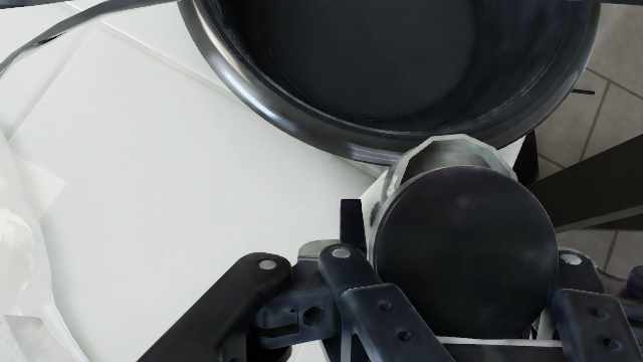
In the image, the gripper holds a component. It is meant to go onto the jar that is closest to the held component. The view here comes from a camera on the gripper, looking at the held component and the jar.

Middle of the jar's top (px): (459, 197)
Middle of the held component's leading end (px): (453, 252)
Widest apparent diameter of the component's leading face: 173 px
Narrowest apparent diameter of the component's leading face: 170 px
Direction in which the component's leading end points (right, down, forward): [-0.01, 0.00, 1.00]
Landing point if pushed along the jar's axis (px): (441, 255)
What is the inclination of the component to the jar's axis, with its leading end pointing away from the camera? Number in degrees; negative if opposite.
11
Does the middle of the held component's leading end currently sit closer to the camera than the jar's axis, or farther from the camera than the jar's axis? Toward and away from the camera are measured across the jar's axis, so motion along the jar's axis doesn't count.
Closer
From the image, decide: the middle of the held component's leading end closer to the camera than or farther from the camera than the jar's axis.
Closer
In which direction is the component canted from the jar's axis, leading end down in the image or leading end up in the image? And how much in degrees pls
10° up
